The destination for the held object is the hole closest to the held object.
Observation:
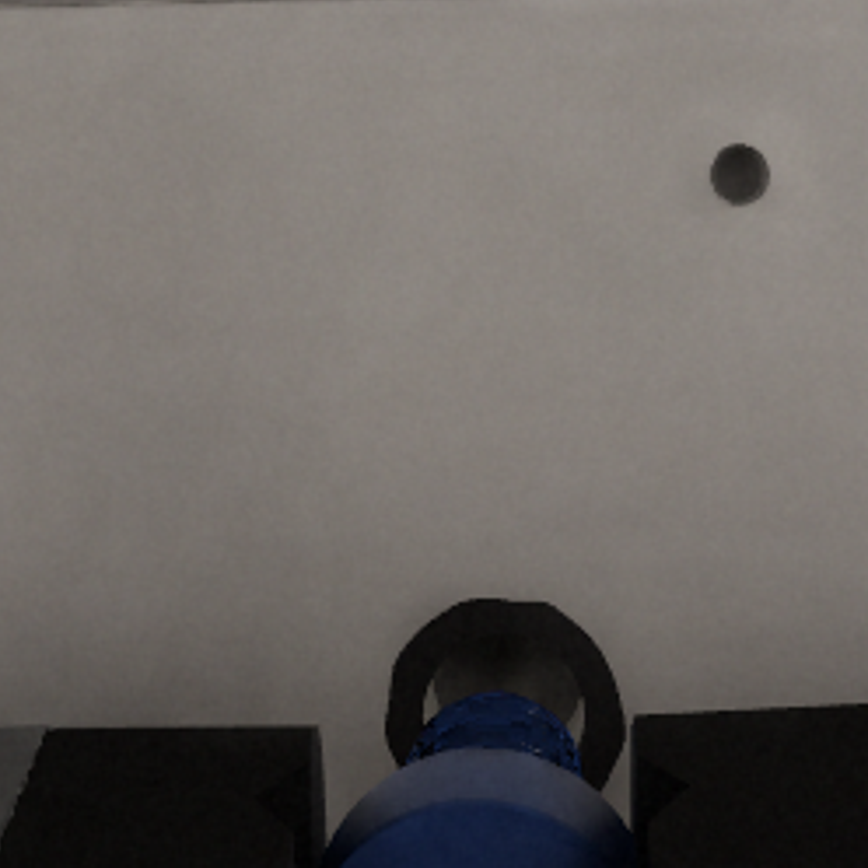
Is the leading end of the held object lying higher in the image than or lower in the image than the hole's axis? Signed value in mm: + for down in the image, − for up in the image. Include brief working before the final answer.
Leading end at [494, 781], hole at [503, 717]
Gap along the axis ≈ 20.9 mm
Pushed straight in, it lands at [505, 676]
Its miss has a component of 41.2 px up in the image
Scale that way ≈ 19.03 px/mm
Offset = 41.2 / 19.03 = 2.2 mm
Answer: -2.2
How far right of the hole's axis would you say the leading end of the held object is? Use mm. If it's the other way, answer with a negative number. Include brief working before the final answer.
Leading end at [494, 781], hole at [503, 717]
Gap along the axis ≈ 20.9 mm
Pushed straight in, it lands at [505, 676]
Its miss has a component of 2.2 px right
Scale that way ≈ 18.34 px/mm
Offset = 2.2 / 18.34 = 0.1 mm
Answer: +0.1
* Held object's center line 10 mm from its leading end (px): [489, 842]
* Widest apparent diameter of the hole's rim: 169 px
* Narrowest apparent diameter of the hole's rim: 161 px
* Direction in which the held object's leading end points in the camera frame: [0.00, 0.14, 0.99]
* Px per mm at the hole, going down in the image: 19.1
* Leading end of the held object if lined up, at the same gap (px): [491, 831]
